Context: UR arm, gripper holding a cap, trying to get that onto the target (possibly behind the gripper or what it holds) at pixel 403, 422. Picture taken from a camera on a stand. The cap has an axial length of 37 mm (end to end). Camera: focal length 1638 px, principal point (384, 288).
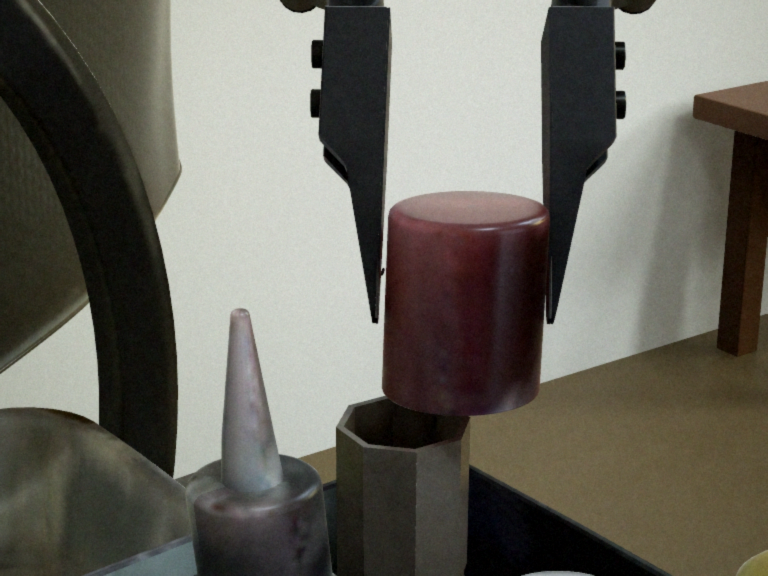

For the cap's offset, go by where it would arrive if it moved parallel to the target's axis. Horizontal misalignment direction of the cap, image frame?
right
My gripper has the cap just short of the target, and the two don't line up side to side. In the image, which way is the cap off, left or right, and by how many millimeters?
Right, 11.1 mm
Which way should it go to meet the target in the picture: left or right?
Left
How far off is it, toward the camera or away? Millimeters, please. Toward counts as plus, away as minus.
-2.8 mm
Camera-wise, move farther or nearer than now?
Nearer
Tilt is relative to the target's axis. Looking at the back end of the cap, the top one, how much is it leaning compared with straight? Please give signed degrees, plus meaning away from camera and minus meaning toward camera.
+5°
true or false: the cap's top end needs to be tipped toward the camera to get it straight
true
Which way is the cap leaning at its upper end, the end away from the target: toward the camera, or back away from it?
Back away from it
